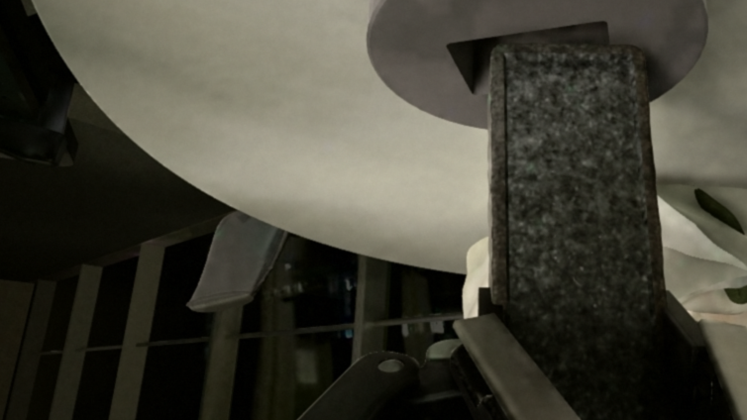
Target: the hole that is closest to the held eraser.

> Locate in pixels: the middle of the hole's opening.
x=532, y=62

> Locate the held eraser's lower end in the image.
x=559, y=68

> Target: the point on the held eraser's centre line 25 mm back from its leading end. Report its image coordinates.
x=563, y=135

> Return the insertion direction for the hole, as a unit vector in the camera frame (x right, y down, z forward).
[0.02, -0.96, 0.28]

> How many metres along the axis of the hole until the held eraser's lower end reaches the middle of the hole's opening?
0.002 m

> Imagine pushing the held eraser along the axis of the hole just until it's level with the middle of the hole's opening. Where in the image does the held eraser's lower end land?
x=559, y=62

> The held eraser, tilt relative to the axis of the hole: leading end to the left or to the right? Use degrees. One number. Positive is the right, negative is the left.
-1

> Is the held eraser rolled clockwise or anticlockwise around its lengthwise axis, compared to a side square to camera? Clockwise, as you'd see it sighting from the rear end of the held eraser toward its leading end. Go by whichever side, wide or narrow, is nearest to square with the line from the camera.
Clockwise

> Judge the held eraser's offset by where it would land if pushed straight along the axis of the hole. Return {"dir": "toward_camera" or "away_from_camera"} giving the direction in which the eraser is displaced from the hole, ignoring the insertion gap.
{"dir": "away_from_camera"}

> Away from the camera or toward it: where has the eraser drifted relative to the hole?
Away from it

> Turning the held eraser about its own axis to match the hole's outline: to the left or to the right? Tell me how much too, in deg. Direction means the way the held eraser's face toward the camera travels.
Left, 16°

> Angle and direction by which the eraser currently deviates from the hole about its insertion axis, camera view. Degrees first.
16° clockwise

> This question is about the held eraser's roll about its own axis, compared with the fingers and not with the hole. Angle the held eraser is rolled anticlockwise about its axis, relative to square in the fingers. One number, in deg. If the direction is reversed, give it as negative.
0

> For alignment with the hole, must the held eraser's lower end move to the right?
No
